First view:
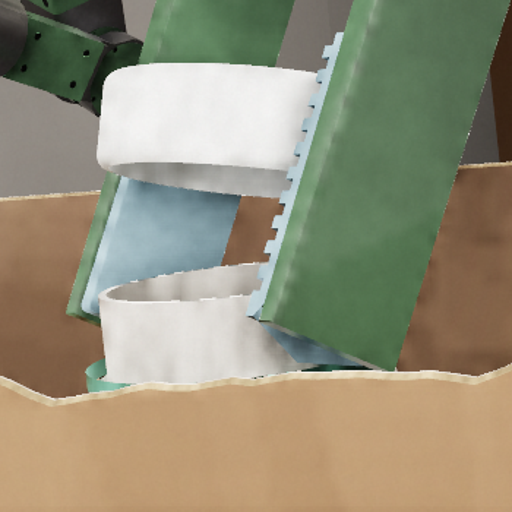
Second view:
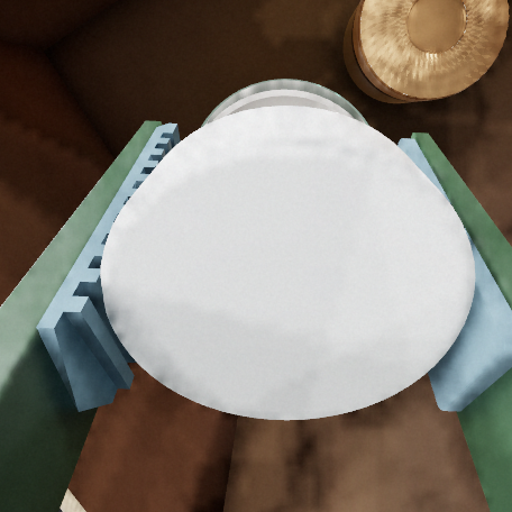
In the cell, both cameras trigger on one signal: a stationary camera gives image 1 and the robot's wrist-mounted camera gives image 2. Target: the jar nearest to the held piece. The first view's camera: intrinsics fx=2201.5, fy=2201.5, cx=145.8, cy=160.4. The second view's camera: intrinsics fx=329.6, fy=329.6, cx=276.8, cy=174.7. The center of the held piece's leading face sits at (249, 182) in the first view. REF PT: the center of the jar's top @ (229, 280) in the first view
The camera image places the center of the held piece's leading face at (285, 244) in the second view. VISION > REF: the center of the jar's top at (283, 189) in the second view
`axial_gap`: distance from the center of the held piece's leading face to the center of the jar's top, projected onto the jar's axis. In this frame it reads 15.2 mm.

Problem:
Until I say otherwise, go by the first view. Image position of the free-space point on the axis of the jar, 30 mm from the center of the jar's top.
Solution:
(207, 97)
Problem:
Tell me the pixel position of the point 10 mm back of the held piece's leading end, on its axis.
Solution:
(254, 121)
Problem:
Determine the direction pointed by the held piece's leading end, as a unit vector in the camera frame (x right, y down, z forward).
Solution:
[-0.10, 0.99, -0.11]
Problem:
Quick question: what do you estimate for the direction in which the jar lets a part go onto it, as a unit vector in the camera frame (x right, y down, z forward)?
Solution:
[0.12, 0.99, 0.06]
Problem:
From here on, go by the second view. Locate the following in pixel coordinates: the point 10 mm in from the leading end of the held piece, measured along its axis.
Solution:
(285, 285)
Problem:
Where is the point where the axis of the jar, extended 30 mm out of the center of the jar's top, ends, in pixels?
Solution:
(280, 239)
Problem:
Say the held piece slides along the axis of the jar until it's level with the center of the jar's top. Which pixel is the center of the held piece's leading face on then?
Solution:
(285, 218)
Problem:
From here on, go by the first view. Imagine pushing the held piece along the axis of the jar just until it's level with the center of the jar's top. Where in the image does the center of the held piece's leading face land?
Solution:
(259, 273)
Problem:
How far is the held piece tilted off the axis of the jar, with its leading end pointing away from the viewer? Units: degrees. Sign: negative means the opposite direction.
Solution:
-10
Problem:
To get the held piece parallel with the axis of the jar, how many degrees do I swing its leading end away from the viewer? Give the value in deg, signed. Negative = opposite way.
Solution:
10
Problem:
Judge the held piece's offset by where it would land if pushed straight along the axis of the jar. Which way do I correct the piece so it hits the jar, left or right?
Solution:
left
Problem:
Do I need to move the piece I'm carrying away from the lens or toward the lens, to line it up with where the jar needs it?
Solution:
I need to move it toward the lens.
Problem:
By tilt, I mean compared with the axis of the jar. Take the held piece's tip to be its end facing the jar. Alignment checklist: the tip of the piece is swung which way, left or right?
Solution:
left
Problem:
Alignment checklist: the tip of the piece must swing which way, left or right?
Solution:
right
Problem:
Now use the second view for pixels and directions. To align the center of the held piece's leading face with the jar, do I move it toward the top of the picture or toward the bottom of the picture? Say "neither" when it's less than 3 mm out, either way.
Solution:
up
